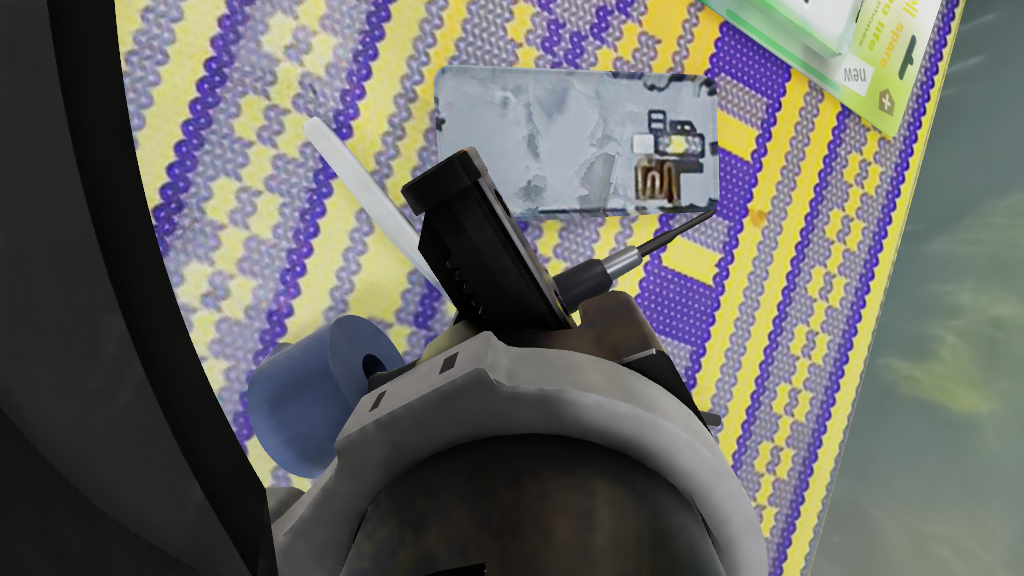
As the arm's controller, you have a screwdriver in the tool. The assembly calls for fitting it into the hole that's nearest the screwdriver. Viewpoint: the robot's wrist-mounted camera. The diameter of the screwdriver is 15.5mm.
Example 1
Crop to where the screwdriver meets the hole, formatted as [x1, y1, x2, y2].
[290, 320, 460, 490]
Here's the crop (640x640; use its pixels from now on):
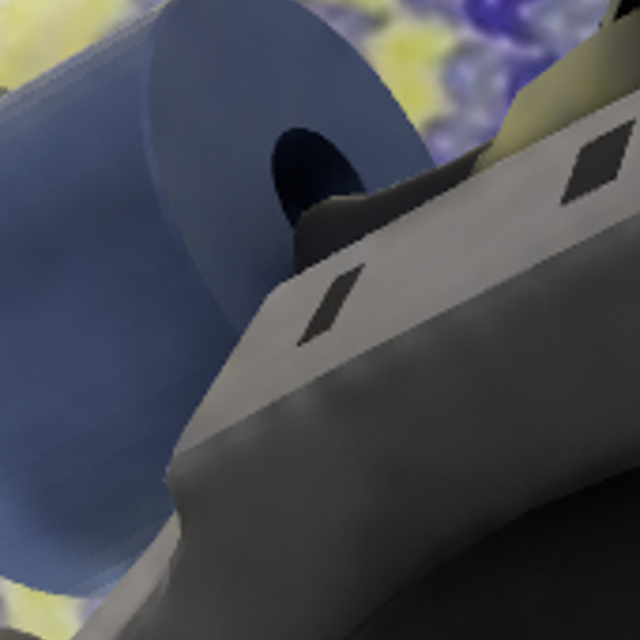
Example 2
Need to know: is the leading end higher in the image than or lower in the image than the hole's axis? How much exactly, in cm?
Lower, 0.79 cm
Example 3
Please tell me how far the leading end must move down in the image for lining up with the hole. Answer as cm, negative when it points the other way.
-0.79
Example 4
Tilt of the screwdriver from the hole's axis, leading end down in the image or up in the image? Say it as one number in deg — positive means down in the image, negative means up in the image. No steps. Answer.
+1
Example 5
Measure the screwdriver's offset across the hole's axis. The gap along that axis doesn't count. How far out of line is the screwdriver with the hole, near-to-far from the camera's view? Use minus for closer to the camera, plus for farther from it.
-10.2 mm
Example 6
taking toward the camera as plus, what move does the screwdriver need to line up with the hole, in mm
-10.2 mm
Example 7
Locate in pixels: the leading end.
(340, 284)
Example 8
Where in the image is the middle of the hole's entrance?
(326, 201)
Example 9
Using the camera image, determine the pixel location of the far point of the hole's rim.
(363, 183)
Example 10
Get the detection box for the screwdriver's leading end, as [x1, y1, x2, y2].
[287, 211, 391, 361]
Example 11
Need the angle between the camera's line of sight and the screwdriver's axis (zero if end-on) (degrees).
62°
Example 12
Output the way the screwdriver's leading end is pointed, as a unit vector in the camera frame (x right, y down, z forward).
[-0.86, 0.49, 0.17]
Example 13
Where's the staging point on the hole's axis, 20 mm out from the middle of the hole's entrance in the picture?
(489, 112)
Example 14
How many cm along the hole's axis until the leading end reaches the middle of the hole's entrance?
0.30 cm
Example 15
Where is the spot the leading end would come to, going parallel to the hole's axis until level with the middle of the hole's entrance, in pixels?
(315, 298)
